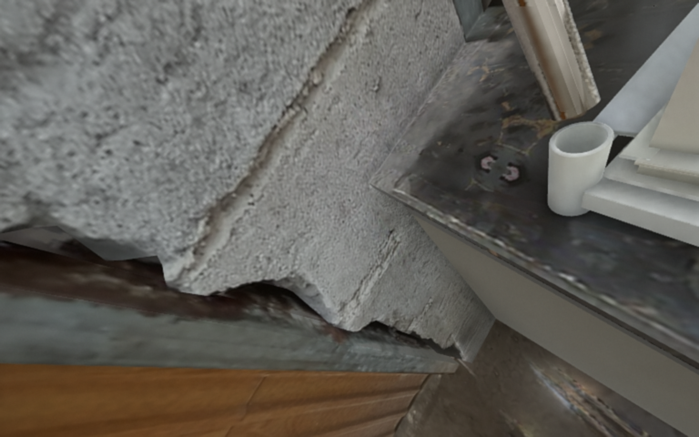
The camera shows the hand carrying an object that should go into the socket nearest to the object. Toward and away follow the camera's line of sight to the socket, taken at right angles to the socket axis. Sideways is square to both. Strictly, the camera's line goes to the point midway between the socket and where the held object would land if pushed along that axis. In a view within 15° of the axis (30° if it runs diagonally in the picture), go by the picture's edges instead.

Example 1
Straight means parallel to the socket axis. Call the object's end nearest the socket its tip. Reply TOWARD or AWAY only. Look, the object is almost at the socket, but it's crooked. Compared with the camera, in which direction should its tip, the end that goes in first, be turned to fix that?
AWAY
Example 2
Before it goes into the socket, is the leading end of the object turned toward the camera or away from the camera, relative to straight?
toward
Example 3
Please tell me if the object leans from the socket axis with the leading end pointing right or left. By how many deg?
right, 19 degrees
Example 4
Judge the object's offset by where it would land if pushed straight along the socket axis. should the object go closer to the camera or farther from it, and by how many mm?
closer to the camera, 8.3 mm
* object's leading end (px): x=574, y=109
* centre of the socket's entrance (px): x=579, y=138
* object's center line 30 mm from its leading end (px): x=549, y=42
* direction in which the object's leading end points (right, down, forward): [0.61, 0.74, 0.28]
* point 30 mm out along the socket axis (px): x=588, y=77
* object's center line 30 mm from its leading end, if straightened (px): x=582, y=39
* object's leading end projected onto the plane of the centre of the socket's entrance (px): x=572, y=125
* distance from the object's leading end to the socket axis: 8.8 mm
